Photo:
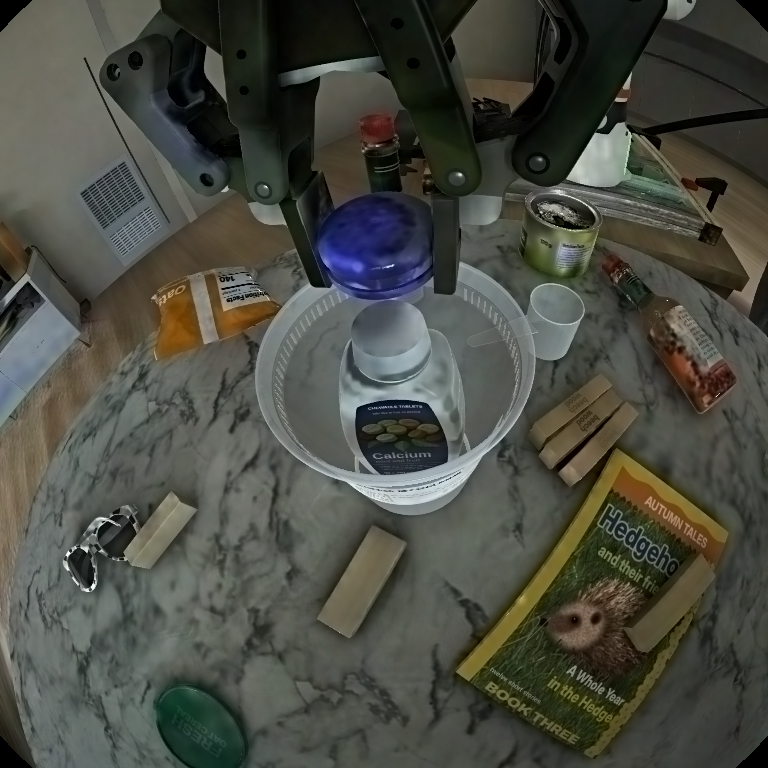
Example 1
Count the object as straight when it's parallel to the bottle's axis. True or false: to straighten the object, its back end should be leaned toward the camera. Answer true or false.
false
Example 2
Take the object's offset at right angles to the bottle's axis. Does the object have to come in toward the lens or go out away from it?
in
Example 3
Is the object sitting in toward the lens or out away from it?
out
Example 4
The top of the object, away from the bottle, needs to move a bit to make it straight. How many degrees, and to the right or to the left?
2° to the right
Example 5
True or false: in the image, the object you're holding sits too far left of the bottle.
False
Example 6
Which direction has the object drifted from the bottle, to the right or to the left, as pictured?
It has drifted to the right.
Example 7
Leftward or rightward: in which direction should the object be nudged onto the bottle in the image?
Leftward
